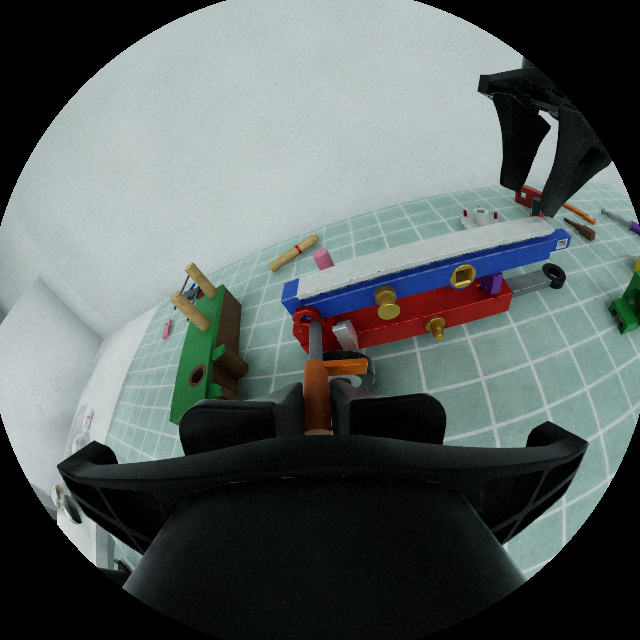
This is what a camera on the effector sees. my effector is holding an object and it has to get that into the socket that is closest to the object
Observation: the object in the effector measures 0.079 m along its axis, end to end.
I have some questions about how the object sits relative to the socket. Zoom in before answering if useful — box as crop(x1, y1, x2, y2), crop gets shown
crop(270, 290, 370, 390)
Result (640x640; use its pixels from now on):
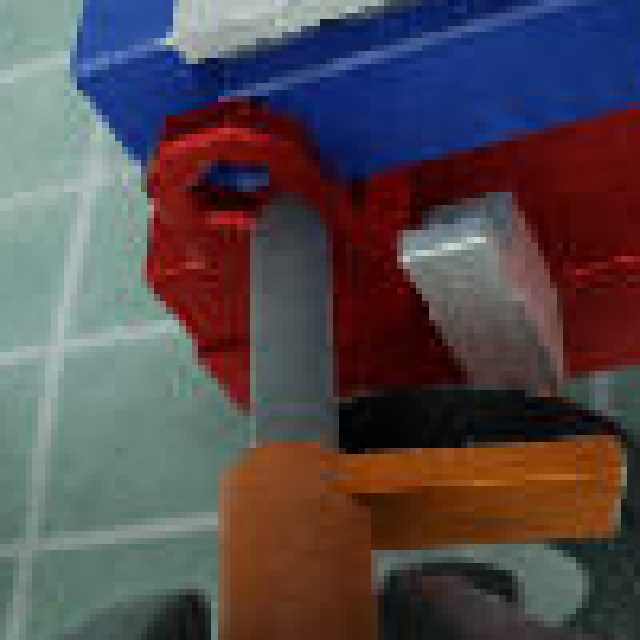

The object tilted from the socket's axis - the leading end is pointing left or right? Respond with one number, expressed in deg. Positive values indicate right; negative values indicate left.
-3

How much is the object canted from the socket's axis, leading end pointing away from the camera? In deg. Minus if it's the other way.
8

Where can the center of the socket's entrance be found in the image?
(235, 195)

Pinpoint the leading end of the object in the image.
(288, 208)

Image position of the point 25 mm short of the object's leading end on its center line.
(292, 382)

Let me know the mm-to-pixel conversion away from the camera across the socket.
6.0

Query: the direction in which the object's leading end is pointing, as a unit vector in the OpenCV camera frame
[-0.03, -0.66, 0.75]

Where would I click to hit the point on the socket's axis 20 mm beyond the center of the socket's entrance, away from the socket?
(222, 346)

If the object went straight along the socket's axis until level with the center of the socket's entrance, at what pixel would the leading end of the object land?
(289, 197)

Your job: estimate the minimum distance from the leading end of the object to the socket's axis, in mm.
5.9
